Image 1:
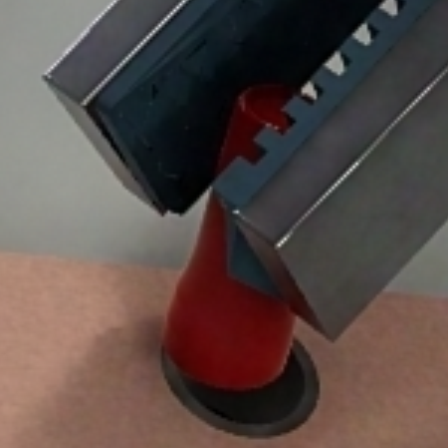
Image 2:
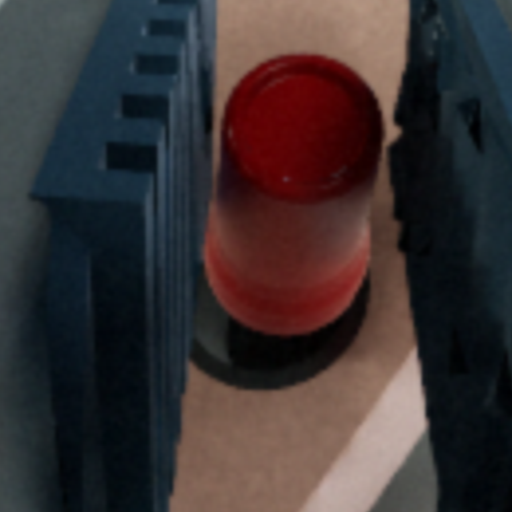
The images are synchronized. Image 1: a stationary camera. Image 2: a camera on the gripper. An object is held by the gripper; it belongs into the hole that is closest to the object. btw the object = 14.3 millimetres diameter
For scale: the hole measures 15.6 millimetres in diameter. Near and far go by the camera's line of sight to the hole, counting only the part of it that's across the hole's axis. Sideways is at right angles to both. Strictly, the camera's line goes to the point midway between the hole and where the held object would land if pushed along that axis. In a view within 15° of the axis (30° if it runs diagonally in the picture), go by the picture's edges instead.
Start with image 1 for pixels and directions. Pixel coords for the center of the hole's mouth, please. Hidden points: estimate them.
[241, 370]

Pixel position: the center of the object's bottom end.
[224, 349]

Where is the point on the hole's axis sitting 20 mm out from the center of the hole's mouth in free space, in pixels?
[300, 260]

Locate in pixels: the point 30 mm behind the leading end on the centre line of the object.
[281, 128]

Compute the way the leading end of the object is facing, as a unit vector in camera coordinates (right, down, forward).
[-0.33, 0.74, 0.58]

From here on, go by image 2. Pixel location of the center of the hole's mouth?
[265, 289]

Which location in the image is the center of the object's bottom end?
[284, 259]

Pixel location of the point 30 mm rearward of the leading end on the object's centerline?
[302, 136]

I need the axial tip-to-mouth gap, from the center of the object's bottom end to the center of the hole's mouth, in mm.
3 mm

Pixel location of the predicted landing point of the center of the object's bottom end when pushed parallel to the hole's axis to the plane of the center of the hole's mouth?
[290, 268]

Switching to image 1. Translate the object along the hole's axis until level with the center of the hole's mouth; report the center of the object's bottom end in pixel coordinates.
[217, 363]

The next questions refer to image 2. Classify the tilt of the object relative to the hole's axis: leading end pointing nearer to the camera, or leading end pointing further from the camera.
further

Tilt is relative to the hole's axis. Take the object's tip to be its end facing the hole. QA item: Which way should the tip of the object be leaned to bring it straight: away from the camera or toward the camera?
The tip should be leaned 9° toward the camera.

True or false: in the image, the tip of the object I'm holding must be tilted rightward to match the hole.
True

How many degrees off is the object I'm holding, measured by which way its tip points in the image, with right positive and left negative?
-9°

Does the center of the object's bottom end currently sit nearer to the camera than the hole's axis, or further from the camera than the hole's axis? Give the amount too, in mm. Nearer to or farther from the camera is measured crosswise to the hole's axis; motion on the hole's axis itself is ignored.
0 mm
